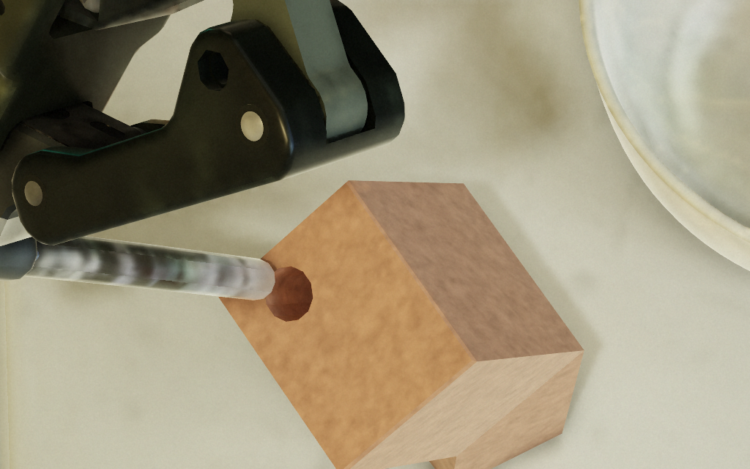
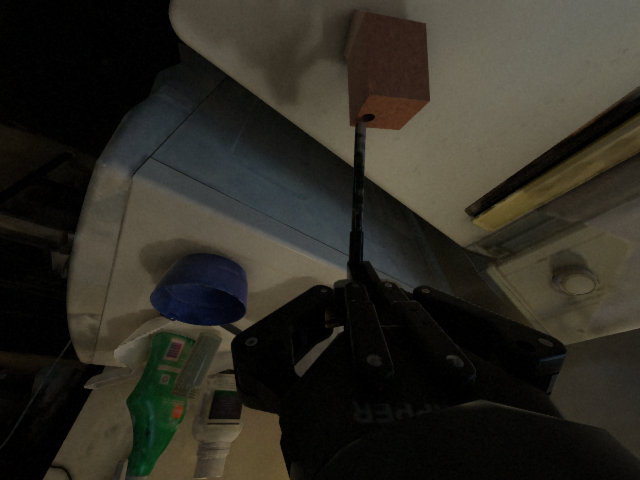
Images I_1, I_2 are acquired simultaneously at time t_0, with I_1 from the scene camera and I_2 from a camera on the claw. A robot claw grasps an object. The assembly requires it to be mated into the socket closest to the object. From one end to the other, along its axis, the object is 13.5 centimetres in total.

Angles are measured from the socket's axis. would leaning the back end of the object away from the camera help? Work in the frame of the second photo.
yes
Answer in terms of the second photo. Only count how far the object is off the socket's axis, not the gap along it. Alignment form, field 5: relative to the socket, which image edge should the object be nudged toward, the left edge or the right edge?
Right edge
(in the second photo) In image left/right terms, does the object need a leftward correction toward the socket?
No
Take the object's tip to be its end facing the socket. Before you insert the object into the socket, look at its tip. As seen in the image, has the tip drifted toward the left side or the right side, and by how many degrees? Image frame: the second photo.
The right side, 4 degrees
